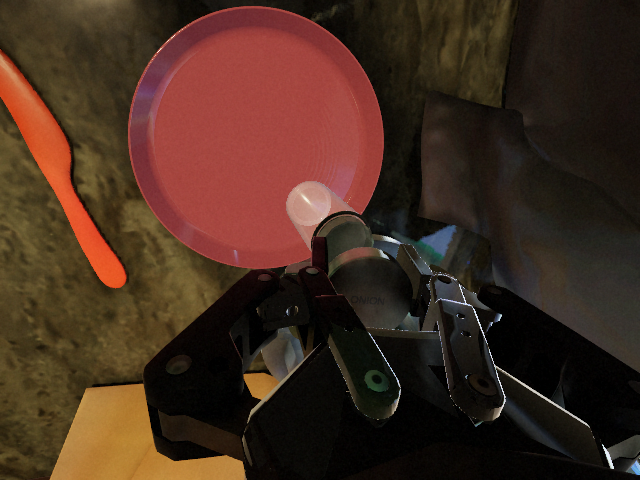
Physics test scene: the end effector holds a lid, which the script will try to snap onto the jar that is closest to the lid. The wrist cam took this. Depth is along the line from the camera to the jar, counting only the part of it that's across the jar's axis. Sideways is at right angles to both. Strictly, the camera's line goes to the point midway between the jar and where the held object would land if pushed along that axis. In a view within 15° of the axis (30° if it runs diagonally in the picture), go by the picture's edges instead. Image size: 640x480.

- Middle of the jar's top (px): (347, 247)
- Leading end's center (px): (362, 287)
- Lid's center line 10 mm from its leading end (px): (366, 297)
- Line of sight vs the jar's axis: 36°
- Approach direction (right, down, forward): [-0.31, -0.42, 0.85]
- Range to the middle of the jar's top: 19.9 cm
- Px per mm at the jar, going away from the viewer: 1.3
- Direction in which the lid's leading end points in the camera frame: [-0.03, -0.31, 0.95]
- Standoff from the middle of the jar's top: 45.9 mm
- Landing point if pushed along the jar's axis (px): (331, 247)
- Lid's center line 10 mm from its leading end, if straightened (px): (371, 298)
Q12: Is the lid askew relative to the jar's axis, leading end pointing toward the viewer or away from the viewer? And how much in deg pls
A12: Away, 16°
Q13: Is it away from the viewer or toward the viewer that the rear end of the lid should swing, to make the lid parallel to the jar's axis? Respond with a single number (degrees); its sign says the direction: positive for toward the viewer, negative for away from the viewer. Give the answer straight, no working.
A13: -16
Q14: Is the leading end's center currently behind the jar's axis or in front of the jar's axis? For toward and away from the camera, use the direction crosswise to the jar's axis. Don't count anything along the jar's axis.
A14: In front
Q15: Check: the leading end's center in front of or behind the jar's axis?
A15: In front
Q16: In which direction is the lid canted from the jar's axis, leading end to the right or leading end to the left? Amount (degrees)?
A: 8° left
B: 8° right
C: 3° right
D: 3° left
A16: B
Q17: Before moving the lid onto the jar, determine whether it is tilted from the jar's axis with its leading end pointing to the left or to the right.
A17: Right
